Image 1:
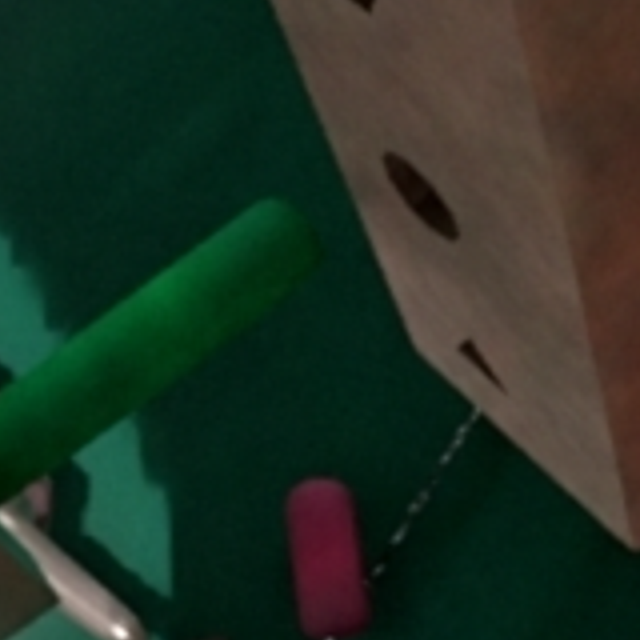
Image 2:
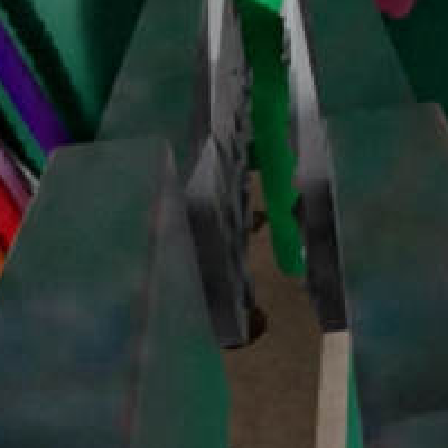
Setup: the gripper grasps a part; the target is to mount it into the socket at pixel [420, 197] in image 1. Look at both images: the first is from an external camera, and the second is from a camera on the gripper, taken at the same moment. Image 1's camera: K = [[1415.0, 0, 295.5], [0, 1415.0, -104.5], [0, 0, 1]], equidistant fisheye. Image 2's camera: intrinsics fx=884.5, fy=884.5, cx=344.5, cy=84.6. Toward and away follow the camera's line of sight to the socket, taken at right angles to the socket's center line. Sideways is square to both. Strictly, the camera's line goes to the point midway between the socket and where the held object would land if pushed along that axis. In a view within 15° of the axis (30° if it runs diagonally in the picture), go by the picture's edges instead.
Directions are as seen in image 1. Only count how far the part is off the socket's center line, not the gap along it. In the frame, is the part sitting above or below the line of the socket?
Above
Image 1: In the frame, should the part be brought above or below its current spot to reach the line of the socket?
Below
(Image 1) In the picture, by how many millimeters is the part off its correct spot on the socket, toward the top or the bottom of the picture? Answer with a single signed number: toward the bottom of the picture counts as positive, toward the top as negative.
-3.0 mm
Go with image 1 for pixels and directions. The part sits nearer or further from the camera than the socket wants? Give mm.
Further, 9.3 mm.
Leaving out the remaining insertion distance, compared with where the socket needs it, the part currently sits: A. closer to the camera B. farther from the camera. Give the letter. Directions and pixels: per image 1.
B
